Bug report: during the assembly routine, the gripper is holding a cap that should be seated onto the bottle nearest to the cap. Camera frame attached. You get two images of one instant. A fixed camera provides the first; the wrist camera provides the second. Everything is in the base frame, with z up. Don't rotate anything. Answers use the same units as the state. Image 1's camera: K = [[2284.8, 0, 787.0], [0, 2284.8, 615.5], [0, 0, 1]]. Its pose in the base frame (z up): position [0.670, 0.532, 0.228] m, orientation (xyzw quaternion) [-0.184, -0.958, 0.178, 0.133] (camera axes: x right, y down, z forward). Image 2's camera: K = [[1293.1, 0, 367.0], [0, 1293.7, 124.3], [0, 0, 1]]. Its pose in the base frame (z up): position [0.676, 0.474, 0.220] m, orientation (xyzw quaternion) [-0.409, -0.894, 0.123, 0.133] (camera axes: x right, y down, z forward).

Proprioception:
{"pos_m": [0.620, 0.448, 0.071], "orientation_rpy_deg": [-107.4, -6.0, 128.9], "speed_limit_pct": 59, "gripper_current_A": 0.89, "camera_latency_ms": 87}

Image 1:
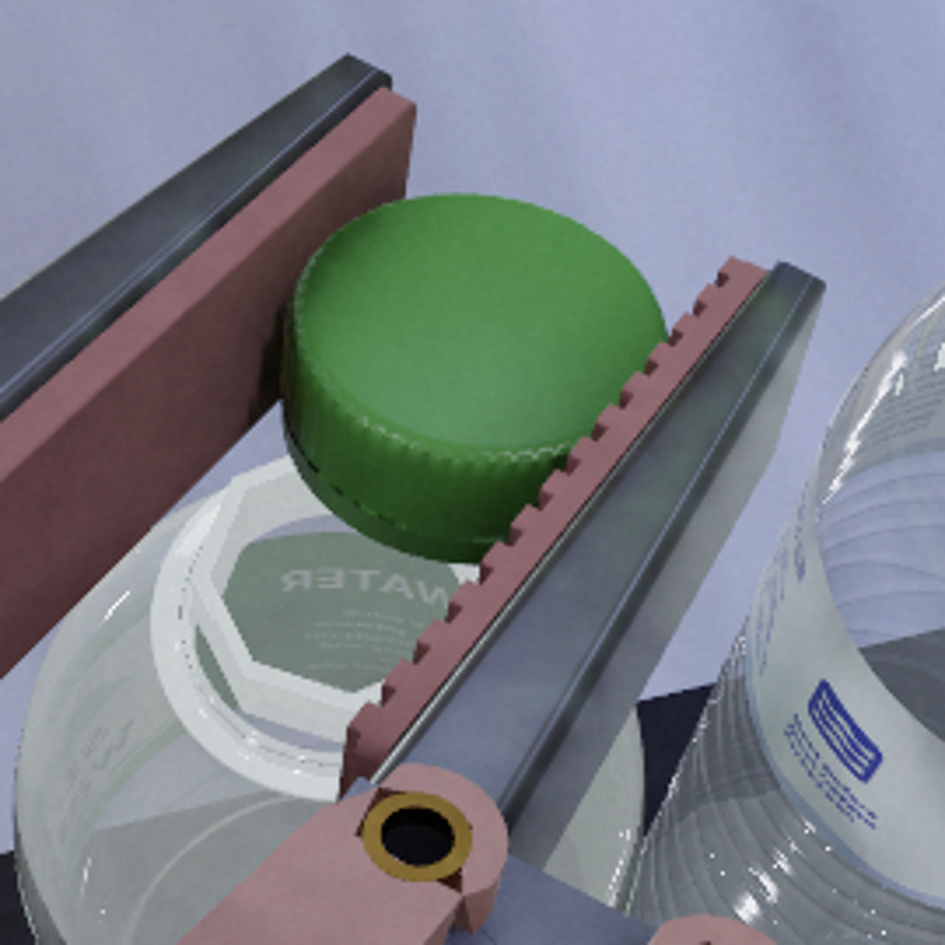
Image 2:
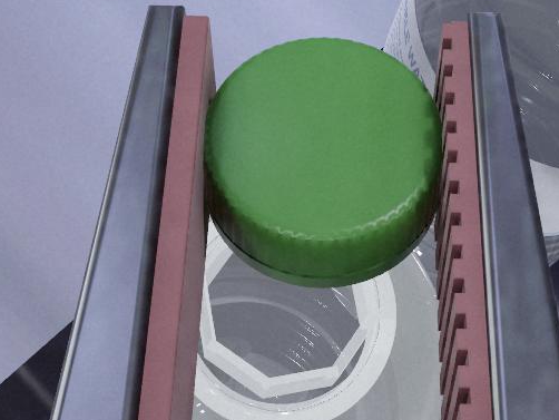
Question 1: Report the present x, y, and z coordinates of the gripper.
[0.620, 0.448, 0.071]
